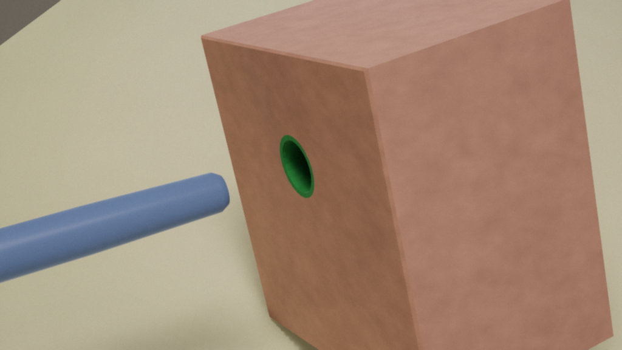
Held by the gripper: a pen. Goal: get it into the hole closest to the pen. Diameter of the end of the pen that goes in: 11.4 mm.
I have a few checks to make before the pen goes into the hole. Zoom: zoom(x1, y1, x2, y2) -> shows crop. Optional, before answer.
zoom(90, 20, 420, 350)
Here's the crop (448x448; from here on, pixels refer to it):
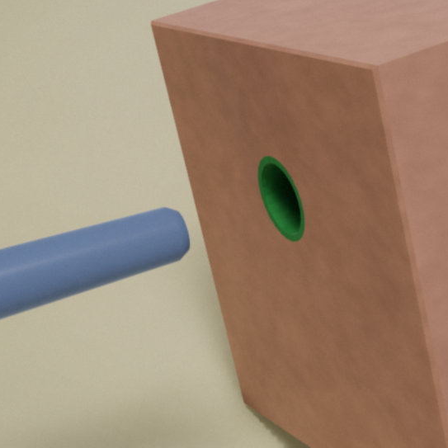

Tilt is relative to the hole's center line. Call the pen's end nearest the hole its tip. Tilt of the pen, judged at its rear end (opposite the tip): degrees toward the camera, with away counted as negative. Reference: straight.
-3°

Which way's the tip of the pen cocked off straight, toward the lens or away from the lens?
Toward

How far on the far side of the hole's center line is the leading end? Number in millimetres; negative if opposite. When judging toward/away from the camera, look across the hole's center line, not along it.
9.6

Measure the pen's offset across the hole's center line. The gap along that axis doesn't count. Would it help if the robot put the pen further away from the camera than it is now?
No
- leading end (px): (181, 230)
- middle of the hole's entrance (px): (280, 199)
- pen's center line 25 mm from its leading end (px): (46, 270)
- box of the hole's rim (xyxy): [261, 163, 300, 234]
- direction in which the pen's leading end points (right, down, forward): [0.89, -0.27, 0.36]
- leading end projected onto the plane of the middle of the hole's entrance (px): (259, 201)
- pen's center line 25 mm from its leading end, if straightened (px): (52, 280)
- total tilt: 5°
